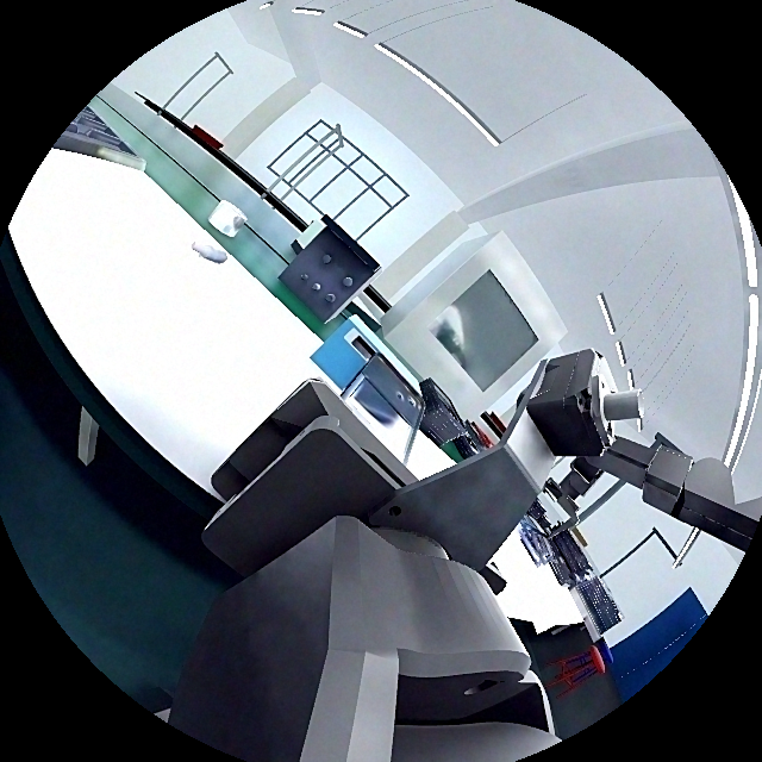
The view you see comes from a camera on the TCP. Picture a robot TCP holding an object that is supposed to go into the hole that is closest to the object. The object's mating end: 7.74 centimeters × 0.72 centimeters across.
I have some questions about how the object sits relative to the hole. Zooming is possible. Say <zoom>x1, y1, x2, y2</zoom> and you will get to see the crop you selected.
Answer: <zoom>320, 280, 490, 450</zoom>
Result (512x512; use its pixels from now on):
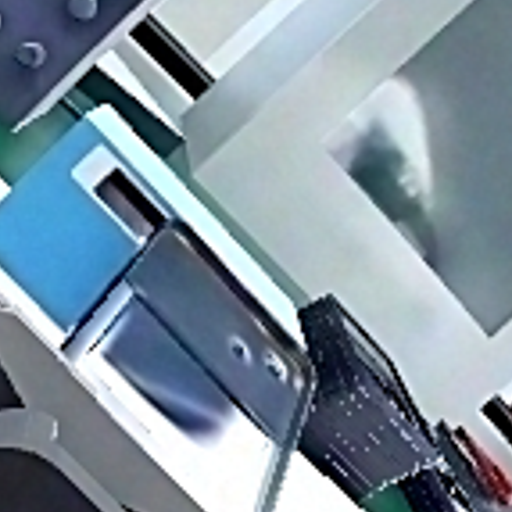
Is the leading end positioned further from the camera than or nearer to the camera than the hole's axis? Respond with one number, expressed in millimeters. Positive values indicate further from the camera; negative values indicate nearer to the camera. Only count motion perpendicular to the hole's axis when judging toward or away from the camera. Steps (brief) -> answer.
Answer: Leading end at (242, 295), hole at (183, 261)
Gap along the axis ≈ 11.0 mm
Pushed straight in, it lands at (242, 287)
Its miss has a component of 24.9 px further from the camera
Scale that way ≈ 2.68 px/mm
Offset = 24.9 / 2.68 = 9.3 mm
Answer: 9.3
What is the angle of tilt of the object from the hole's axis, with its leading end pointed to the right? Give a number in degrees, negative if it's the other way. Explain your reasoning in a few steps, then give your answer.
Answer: Leading end at (242, 295)
50 mm back along its center line: (204, 370)
If it were straight, that would be at (248, 346)
The difference has a component of 42.7 px to the left
At about 3.39 px/mm, that's 42.7 / 3.39 = 12.6 mm
Its back end leans asin(12.6 / 50) = 15° that way, so its leading end points to the right
Answer: 15
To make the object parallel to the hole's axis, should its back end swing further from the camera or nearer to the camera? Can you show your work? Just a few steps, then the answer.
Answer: Leading end at (242, 295)
50 mm back along its center line: (204, 370)
If it were straight, that would be at (248, 346)
The difference has a component of 27.2 px further from the camera
At about 3.15 px/mm, that's 27.2 / 3.15 = 8.6 mm
Its back end leans asin(8.6 / 50) = 10° that way, so its leading end points nearer to the camera
Answer: nearer
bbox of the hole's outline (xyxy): [91, 165, 272, 353]
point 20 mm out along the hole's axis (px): (181, 276)
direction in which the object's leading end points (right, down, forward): [0.29, -0.45, 0.85]
